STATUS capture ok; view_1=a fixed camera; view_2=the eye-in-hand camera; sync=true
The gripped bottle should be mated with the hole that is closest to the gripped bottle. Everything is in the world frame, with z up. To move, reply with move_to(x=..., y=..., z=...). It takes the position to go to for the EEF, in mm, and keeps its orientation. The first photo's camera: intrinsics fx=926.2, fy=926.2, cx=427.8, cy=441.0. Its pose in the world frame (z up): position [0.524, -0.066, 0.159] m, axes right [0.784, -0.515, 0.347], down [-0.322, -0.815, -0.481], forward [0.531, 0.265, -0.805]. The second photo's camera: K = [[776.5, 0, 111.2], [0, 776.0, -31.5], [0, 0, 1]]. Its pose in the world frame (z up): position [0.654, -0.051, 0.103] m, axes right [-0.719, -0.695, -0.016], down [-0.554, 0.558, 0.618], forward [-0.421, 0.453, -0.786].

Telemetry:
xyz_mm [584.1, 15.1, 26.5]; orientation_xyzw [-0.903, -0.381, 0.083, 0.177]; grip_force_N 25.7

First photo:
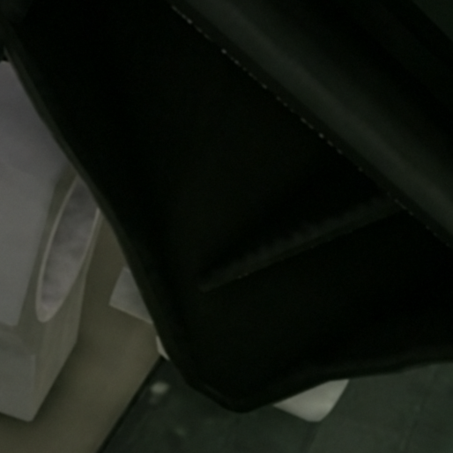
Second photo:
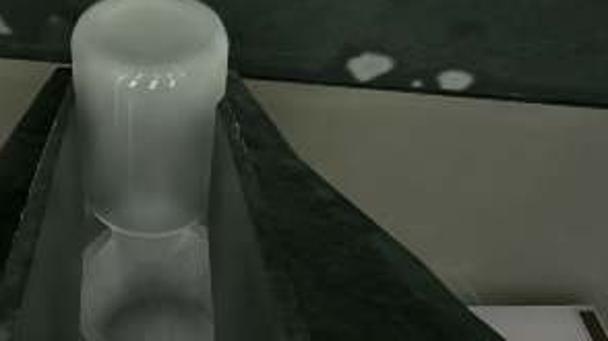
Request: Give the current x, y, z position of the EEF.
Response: [584.1, 15.1, 26.5]
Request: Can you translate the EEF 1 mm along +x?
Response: move_to(x=585.1, y=15.1, z=26.5)
